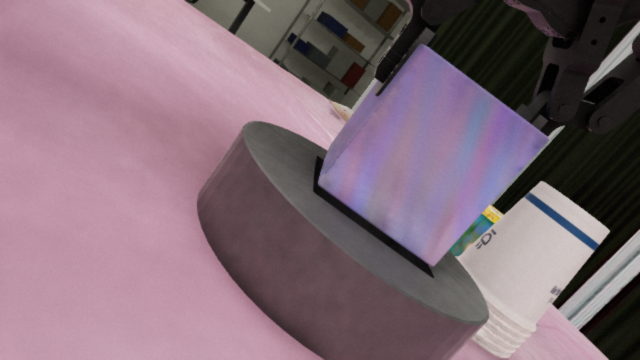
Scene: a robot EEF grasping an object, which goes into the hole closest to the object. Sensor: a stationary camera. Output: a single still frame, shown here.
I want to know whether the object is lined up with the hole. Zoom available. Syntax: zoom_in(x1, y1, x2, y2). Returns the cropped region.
zoom_in(260, 30, 560, 330)
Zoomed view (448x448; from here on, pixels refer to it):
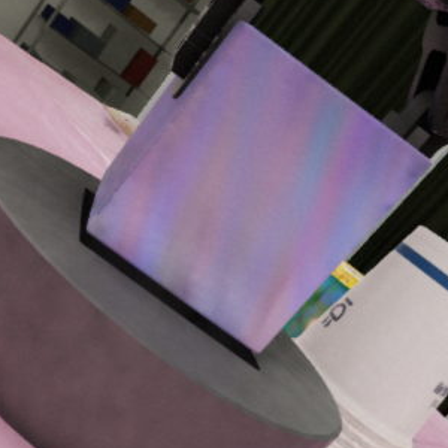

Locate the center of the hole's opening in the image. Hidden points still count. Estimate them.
(162, 268)

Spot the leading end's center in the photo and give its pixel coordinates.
(171, 253)

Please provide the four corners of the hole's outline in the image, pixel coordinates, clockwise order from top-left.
(85, 187), (225, 288), (260, 372), (73, 239)

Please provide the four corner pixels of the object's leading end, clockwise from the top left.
(103, 172), (240, 270), (258, 356), (78, 229)

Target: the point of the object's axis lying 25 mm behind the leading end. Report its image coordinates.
(215, 199)

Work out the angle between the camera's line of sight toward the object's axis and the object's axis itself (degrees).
73

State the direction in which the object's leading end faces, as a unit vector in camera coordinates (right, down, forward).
[-0.57, 0.76, 0.33]

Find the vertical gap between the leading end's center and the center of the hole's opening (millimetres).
6

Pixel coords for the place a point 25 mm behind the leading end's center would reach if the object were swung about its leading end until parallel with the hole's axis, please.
(215, 198)

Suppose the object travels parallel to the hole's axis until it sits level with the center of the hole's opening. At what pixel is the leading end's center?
(160, 266)

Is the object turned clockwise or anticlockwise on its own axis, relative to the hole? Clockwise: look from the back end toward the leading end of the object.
Clockwise

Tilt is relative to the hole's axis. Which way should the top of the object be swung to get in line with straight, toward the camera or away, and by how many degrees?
Away from the camera, 5°

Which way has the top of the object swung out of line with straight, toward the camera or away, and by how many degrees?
Toward the camera, 5°
